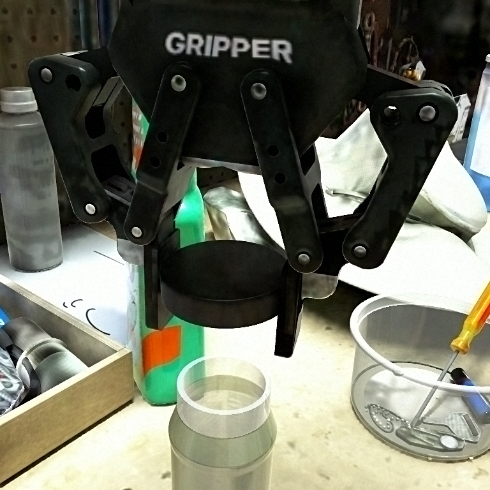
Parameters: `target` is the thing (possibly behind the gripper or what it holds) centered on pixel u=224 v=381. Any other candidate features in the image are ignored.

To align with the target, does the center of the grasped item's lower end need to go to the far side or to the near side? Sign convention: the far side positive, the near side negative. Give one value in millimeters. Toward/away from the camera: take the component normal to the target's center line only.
2.7
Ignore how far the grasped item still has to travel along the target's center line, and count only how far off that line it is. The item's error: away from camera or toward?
Toward the camera.
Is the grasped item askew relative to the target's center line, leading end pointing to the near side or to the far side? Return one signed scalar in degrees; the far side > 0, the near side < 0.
1
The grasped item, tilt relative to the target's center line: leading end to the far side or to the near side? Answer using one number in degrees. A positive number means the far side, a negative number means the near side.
1
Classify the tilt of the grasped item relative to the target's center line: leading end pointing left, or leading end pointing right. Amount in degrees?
1 degree right
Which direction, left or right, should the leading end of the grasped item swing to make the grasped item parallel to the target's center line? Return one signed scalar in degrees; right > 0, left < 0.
-1
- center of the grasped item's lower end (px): (226,292)
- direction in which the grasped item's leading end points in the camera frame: [-0.02, 0.90, 0.43]
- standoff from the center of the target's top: 44.9 mm
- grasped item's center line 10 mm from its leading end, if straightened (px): (226,269)
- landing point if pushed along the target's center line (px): (223,385)
